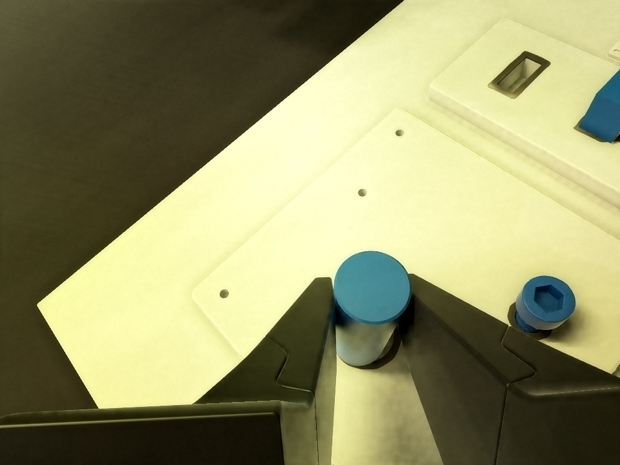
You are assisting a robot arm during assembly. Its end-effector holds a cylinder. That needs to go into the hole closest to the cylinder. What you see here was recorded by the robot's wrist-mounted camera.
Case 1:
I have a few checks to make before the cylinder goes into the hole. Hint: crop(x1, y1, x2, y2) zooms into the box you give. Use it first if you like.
crop(290, 250, 430, 390)
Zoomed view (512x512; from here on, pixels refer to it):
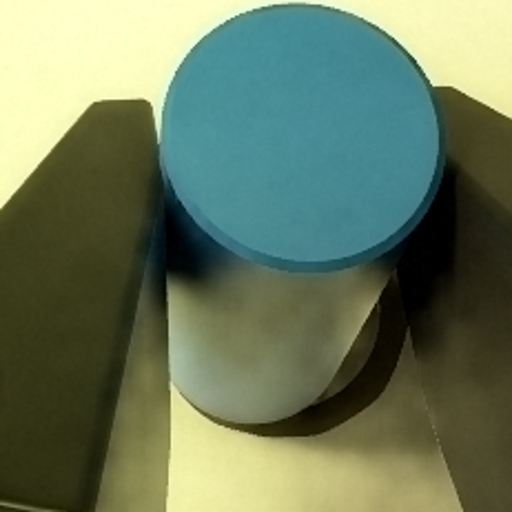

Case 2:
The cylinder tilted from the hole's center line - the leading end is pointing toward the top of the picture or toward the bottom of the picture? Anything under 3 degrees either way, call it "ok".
ok

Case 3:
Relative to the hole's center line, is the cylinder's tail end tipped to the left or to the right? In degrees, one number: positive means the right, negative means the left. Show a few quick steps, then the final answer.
Leading end at [247, 325]
30 mm back along its center line: [276, 224]
If it were straight, that would be at [211, 215]
The difference has a component of 64.2 px to the right
At about 14.95 px/mm, that's 64.2 / 14.95 = 4.3 mm
Its tail end leans asin(4.3 / 30) = 8° that way, so its leading end points to the left
Answer: 8

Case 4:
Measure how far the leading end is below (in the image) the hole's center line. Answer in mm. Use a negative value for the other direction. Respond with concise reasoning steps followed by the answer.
Leading end at [247, 325], hole at [278, 308]
Gap along the axis ≈ 3.1 mm
Pushed straight in, it lands at [250, 334]
Its miss has a component of 25.6 px toward the bottom of the picture
Scale that way ≈ 11.7 px/mm
Offset = 25.6 / 11.7 = 2.2 mm
Answer: 2.2

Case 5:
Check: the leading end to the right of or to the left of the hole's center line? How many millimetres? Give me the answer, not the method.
2.4 mm left

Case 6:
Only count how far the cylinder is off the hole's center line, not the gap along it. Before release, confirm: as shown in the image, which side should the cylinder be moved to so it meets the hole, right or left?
Right
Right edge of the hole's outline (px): [380, 303]
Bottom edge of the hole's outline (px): [284, 411]
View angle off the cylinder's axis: 13 degrees
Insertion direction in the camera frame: [0.18, 0.46, 0.87]
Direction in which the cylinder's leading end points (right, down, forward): [0.03, 0.44, 0.90]
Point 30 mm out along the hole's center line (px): [249, 197]
